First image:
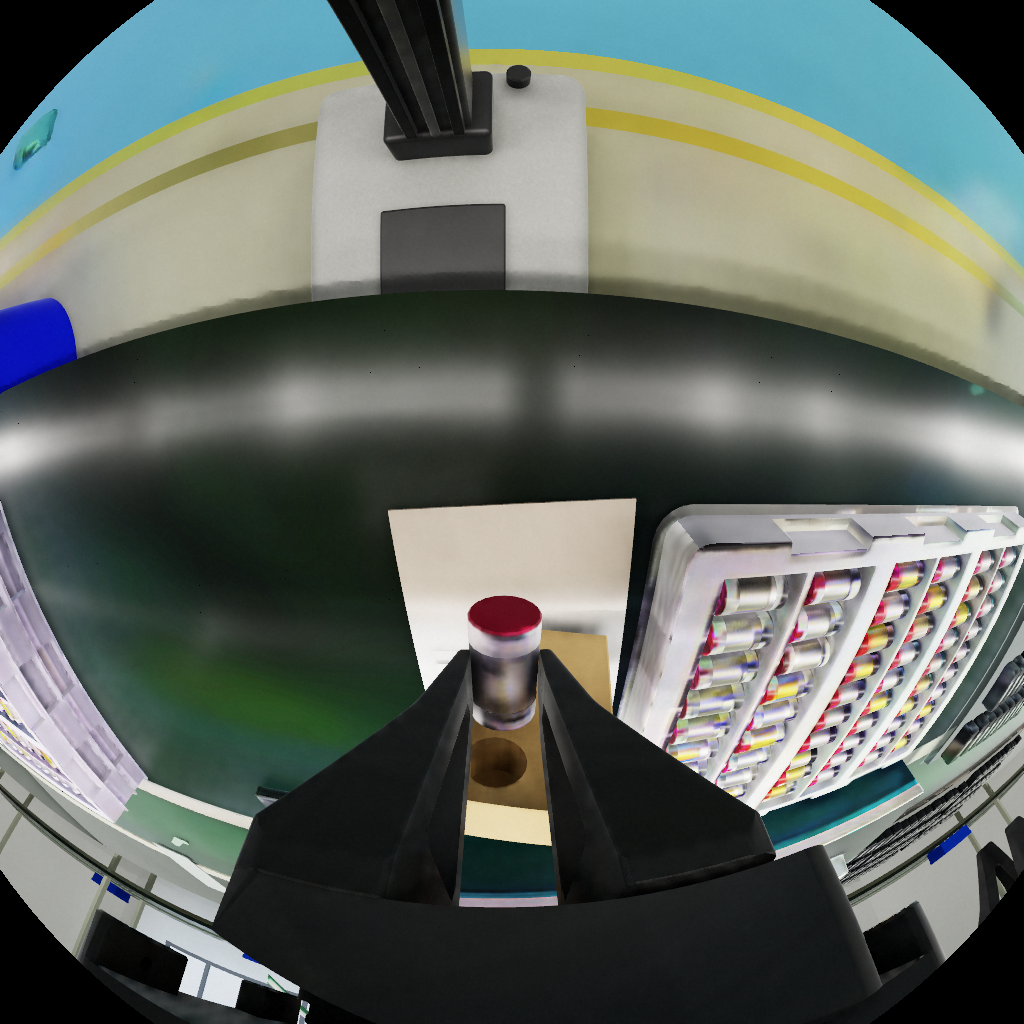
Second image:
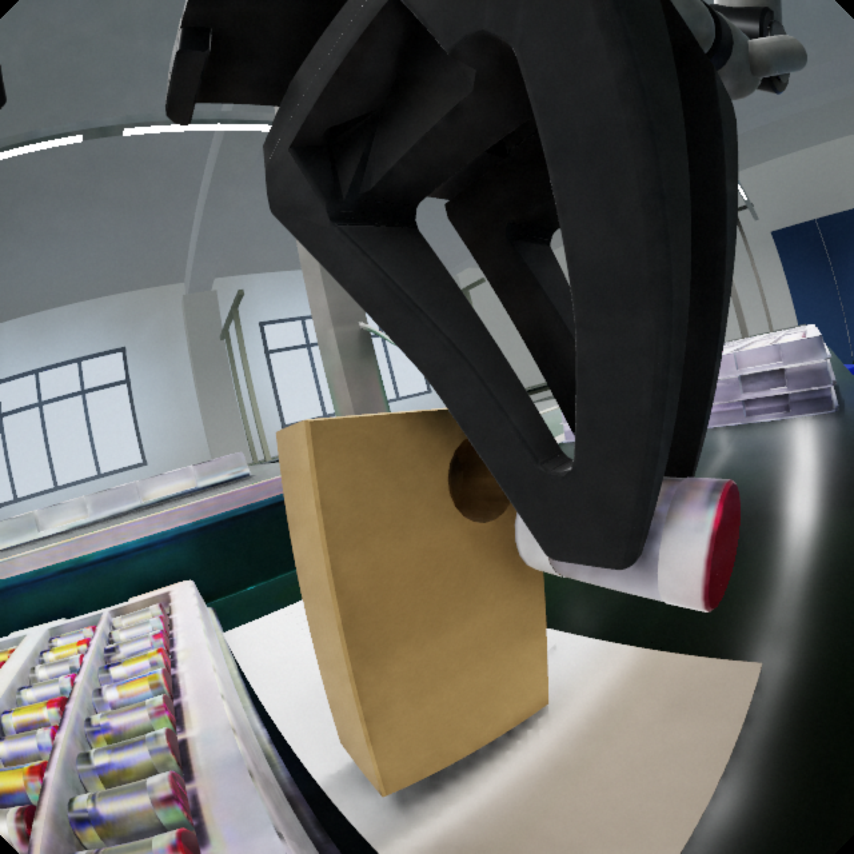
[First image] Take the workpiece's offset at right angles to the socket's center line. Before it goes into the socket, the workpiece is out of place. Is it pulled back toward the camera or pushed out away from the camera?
Pushed out

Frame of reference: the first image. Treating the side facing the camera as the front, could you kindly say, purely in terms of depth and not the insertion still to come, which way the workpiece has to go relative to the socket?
Toward the front

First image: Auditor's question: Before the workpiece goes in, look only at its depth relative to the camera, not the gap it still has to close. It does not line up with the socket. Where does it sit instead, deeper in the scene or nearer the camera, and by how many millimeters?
Deeper in the scene, 7.6 mm

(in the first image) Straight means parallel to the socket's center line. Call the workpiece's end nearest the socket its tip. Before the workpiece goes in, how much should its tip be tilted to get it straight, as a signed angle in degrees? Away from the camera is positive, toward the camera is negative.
+5°

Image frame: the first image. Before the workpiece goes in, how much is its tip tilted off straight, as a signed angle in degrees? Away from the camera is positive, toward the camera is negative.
-5°

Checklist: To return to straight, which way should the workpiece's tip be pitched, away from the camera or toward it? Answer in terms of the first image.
The tip should be pitched 5° away from the camera.

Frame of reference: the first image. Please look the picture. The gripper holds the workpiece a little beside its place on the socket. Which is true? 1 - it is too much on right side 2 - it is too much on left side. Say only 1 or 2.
1
